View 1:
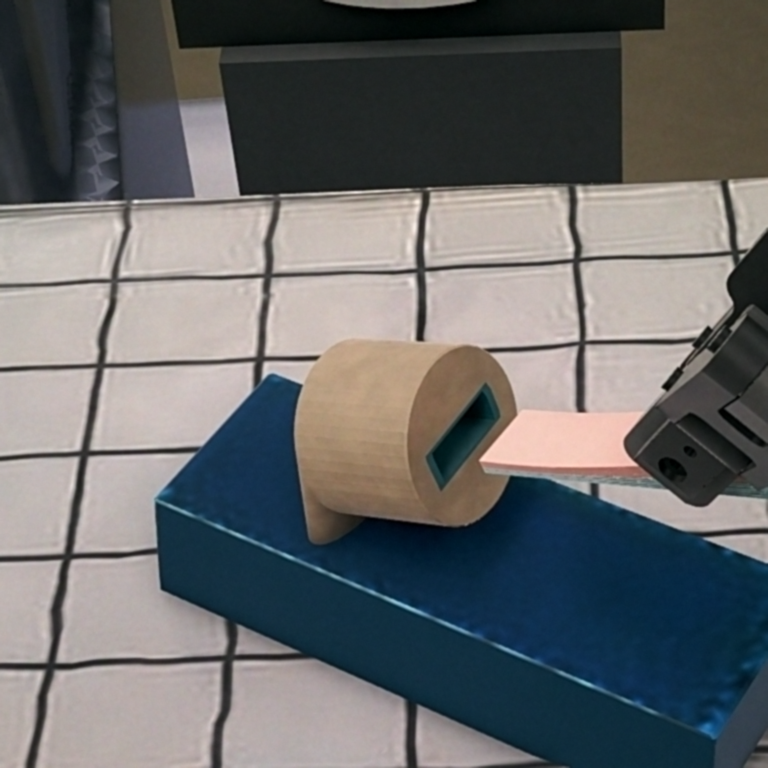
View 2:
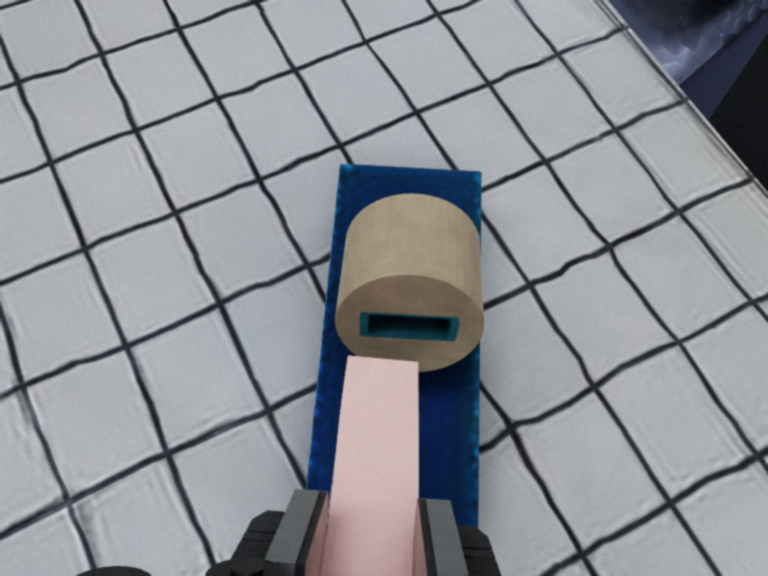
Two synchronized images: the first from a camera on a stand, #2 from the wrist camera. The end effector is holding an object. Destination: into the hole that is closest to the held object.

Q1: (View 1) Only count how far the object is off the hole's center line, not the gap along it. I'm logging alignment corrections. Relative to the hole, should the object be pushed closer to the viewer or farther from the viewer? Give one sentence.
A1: It should be pushed farther from the viewer.
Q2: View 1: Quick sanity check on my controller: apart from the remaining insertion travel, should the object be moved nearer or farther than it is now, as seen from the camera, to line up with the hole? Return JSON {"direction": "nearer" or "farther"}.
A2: {"direction": "farther"}
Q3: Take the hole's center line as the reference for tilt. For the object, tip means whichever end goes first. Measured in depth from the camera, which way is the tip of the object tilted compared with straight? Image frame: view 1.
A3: Away from the camera
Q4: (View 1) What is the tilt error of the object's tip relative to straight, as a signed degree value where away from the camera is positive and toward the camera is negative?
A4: +3°
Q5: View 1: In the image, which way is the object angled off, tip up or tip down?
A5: Tip down
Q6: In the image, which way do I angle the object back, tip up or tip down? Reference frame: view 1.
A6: Tip up
